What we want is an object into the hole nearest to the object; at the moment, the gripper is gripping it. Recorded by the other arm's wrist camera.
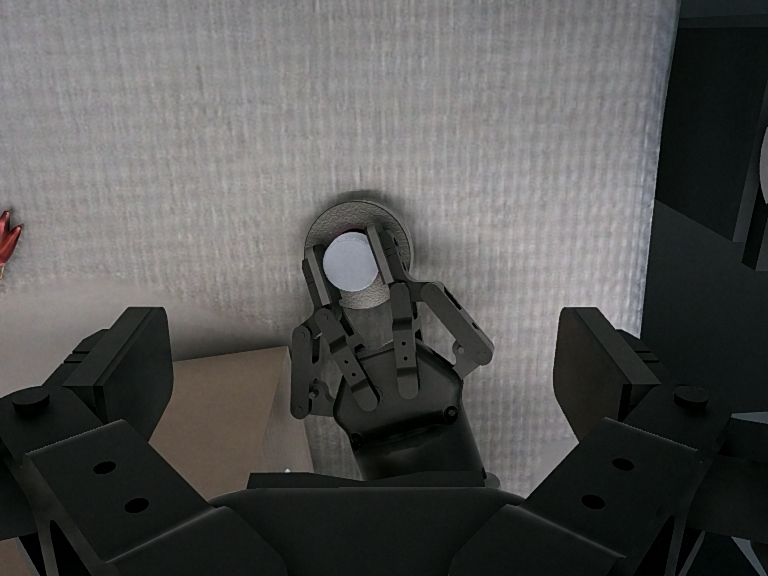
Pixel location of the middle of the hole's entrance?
[356, 256]
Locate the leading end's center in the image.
[354, 257]
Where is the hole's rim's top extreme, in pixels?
[356, 228]
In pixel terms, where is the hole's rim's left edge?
[329, 255]
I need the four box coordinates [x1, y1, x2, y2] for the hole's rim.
[329, 228, 383, 283]
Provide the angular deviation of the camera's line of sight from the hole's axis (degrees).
15 degrees
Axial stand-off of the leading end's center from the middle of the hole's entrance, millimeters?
Unclear from nearly end-on: roughly 0 to 16 mm. A look from the side would settle it.
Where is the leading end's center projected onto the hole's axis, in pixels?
[355, 256]
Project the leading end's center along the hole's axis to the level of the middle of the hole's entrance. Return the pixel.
[355, 257]
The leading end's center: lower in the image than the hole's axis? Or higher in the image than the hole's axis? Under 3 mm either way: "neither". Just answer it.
neither
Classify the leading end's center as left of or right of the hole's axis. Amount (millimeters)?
Left, 0.3 mm
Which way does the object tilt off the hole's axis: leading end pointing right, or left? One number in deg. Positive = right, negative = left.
-3
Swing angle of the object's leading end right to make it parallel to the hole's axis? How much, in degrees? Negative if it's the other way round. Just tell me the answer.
3
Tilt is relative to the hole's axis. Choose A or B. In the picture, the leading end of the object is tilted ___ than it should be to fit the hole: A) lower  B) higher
B
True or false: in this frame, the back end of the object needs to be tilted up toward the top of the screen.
True
